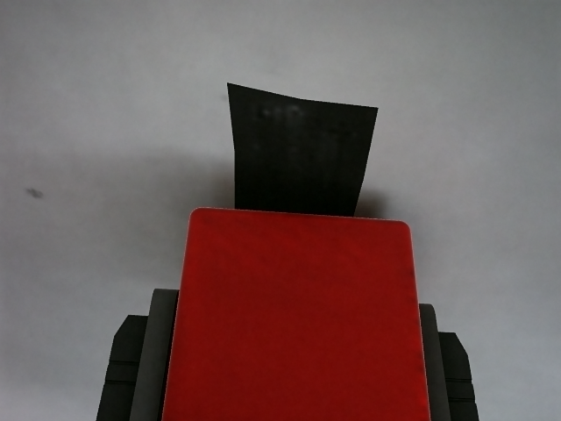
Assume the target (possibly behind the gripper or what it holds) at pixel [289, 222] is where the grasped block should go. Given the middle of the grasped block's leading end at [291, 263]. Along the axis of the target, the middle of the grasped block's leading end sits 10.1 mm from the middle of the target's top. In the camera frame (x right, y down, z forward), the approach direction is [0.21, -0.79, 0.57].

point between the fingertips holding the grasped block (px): [291, 331]
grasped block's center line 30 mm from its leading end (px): [289, 386]
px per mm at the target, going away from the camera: 2.3
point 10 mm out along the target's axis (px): [281, 255]
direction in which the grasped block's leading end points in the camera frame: [0.03, -0.83, 0.56]
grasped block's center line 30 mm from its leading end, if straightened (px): [263, 381]
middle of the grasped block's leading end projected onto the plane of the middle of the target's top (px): [299, 230]

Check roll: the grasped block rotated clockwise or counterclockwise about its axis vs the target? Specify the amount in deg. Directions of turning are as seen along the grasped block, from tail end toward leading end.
clockwise, 2 degrees

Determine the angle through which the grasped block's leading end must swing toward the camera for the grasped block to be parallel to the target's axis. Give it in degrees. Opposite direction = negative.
-1

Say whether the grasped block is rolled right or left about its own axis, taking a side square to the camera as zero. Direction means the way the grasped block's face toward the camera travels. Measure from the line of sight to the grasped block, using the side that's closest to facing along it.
right

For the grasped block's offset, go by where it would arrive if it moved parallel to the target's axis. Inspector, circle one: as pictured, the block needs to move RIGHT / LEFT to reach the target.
Left

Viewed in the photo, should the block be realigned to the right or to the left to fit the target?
Left

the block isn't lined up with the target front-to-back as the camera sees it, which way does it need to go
forward, toward the camera

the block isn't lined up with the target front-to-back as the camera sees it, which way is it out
back, away from the camera

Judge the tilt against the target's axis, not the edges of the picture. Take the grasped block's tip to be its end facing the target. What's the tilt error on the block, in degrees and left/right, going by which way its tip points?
11° left

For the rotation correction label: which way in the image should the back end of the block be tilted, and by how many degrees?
Left, 11°

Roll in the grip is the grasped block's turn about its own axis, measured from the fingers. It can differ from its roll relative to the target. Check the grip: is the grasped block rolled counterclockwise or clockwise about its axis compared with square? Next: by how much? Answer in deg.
clockwise, 1 degree
